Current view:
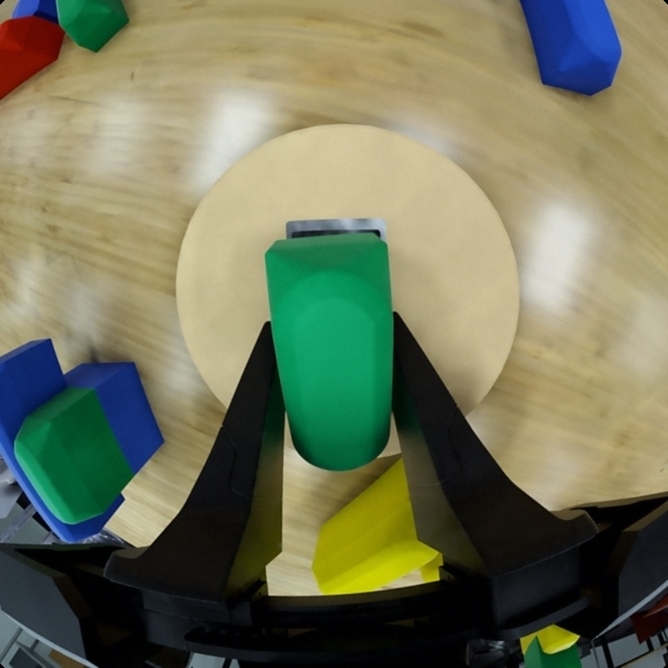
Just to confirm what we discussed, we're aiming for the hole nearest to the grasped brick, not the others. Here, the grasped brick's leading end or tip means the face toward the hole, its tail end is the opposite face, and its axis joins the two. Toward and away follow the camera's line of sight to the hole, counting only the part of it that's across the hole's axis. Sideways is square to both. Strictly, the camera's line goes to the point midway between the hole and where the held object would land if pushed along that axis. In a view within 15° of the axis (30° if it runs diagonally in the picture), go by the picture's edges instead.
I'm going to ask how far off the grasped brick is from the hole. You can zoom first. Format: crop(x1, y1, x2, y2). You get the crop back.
crop(160, 110, 510, 460)
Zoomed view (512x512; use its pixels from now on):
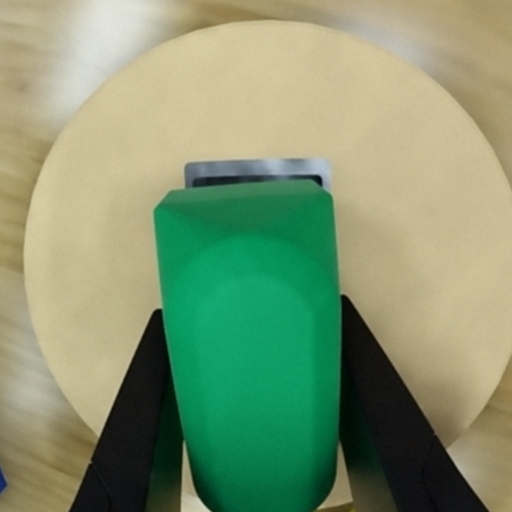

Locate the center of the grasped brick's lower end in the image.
(251, 322)

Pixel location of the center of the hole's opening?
(259, 299)

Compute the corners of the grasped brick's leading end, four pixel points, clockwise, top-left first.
(166, 190), (315, 178), (319, 426), (200, 436)

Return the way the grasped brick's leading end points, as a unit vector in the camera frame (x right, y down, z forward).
[-0.05, -0.42, 0.91]

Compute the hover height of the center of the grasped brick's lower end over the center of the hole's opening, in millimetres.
18 mm

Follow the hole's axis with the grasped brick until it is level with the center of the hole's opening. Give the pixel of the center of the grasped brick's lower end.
(260, 300)

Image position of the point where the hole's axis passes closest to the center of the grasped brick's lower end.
(249, 320)

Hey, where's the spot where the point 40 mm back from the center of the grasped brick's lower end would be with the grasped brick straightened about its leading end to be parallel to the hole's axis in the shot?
(214, 406)

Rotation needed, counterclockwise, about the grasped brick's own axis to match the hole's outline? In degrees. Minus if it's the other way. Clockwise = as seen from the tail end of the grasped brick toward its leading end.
-2.0

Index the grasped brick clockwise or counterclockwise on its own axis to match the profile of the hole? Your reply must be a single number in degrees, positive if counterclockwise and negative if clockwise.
-2.0

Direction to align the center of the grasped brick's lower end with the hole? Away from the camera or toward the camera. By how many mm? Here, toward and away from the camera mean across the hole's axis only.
0 mm

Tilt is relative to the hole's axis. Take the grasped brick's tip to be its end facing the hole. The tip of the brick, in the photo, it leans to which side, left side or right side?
left

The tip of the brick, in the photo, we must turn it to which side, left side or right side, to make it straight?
right

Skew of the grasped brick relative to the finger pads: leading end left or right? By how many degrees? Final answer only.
right, 0.1°
